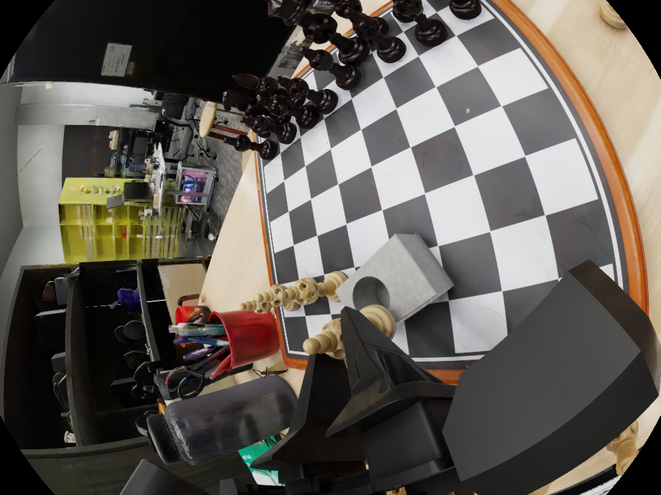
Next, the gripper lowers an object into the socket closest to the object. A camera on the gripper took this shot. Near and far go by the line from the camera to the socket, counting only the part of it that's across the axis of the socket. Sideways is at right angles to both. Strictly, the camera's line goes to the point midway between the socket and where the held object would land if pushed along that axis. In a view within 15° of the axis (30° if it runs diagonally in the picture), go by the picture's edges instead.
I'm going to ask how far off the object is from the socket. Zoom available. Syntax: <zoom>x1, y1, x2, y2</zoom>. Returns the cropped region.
<zoom>220, 250, 430, 460</zoom>
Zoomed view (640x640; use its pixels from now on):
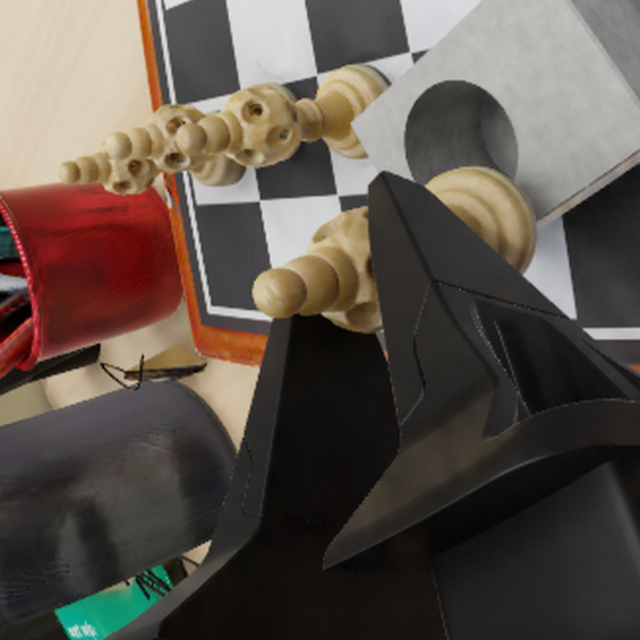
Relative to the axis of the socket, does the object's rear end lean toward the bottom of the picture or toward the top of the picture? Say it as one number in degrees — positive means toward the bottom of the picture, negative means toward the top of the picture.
-2
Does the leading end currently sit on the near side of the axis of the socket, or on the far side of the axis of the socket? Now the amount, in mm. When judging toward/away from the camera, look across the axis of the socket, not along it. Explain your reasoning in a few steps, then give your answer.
Leading end at (481, 228), socket at (458, 148)
Gap along the axis ≈ 3.7 mm
Pushed straight in, it lands at (491, 224)
Its miss has a component of 4.5 px to the near side
Scale that way ≈ 3.67 px/mm
Offset = 4.5 / 3.67 = 1.2 mm
Final answer: Near side, 1.2 mm
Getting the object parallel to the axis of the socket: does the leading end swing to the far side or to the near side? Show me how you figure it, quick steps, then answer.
If it were straight, the object would be seen about 37° from end-on
It's seen about 30° from end-on
Its rear end leans 37 - 30 = 7° to the near side, so its leading end points to the far side
Final answer: Near side
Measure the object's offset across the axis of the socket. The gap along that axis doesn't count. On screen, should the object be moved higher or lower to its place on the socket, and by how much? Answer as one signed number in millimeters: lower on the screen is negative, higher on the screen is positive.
+18.4 mm
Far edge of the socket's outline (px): (409, 169)
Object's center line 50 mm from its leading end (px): (338, 281)
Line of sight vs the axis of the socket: 37°
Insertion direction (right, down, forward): [0.69, -0.02, 0.72]
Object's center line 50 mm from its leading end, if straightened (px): (314, 300)
